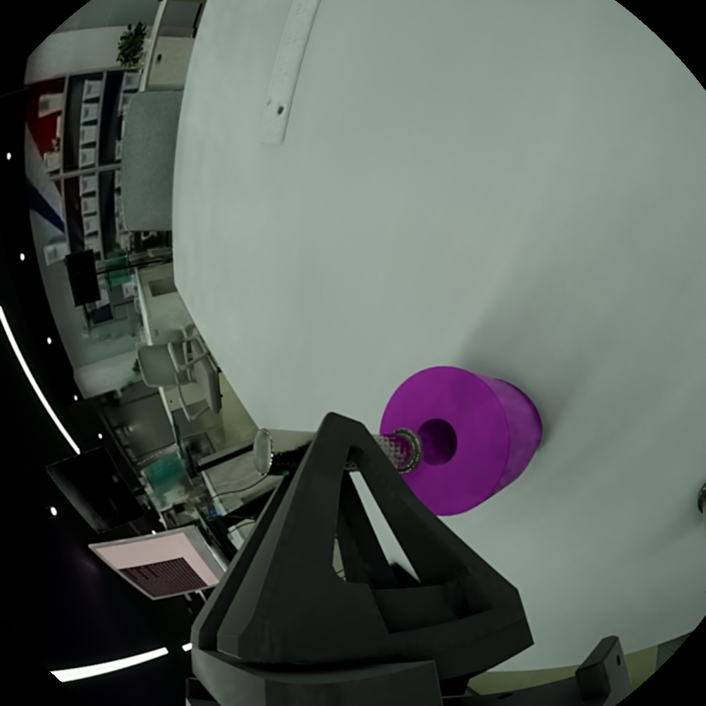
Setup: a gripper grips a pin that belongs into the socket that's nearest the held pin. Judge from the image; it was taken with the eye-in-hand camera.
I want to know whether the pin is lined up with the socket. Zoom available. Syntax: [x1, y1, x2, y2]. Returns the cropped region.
[210, 300, 490, 580]
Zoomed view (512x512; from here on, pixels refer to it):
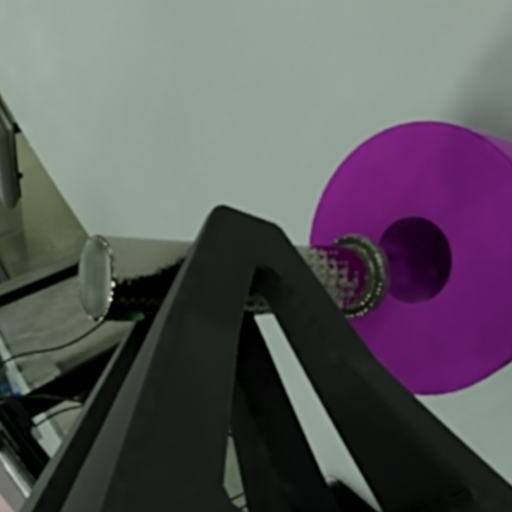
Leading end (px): [358, 275]
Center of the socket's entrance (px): [412, 260]
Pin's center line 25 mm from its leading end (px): [278, 279]
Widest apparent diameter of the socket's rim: 88 px
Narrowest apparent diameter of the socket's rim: 76 px
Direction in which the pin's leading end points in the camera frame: [0.76, 0.19, 0.62]
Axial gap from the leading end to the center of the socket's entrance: 17.6 mm
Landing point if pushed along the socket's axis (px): [398, 270]
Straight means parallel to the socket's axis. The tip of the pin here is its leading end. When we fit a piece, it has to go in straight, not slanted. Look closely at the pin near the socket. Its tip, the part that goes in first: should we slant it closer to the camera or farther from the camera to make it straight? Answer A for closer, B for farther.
B
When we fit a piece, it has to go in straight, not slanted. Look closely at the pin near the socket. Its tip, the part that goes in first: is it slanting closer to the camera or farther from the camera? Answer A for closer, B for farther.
A
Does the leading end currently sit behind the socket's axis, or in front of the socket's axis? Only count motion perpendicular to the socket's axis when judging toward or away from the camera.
Behind
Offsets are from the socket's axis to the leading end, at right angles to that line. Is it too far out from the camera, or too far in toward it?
Too far out from the camera, 4.5 mm.
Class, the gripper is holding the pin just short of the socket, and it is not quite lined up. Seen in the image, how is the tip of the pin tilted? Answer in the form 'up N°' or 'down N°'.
down 3°
